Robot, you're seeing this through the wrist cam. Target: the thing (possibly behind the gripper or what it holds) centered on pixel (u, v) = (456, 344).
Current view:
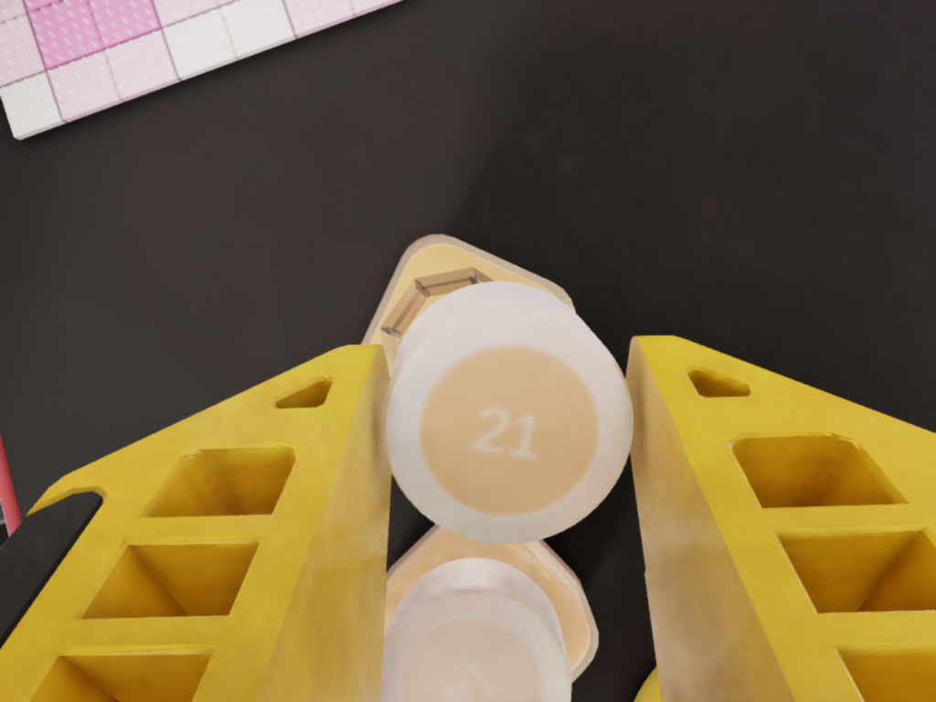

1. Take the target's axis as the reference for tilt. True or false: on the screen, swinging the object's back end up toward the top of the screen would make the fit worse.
False
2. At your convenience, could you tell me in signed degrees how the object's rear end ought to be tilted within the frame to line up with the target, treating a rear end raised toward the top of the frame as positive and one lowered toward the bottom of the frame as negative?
+15°
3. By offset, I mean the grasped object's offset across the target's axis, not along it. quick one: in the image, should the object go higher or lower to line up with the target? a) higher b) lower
a
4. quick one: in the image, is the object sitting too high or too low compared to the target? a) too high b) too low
b
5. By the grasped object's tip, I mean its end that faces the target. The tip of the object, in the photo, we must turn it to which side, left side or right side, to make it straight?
right
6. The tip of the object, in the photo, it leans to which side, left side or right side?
left
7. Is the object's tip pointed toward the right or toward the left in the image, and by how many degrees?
Toward the left, 4°
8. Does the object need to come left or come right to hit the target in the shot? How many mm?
Left, 6.1 mm
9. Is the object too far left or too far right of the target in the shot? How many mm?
Right, 6.1 mm
